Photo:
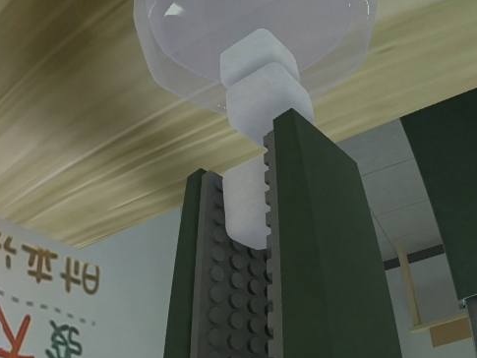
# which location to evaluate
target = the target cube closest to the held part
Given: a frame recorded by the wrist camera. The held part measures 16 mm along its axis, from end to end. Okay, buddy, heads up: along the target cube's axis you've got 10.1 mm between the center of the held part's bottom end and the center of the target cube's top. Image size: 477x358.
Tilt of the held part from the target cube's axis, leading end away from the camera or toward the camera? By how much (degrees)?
0 deg
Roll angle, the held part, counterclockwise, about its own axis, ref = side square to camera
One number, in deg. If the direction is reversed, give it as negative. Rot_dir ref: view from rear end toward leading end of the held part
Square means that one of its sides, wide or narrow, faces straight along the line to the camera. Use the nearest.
29
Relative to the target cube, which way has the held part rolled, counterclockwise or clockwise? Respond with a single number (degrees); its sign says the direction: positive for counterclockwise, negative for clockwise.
-1
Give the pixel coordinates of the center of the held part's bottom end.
(264, 167)
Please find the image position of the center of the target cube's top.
(273, 127)
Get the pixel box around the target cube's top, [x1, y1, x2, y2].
[227, 96, 317, 154]
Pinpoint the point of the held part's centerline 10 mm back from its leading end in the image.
(270, 208)
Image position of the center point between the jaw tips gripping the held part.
(271, 183)
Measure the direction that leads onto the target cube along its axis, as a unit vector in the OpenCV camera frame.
[-0.09, -0.89, 0.45]
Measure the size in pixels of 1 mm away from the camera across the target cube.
2.6
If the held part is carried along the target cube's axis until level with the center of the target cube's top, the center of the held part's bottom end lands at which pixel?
(258, 130)
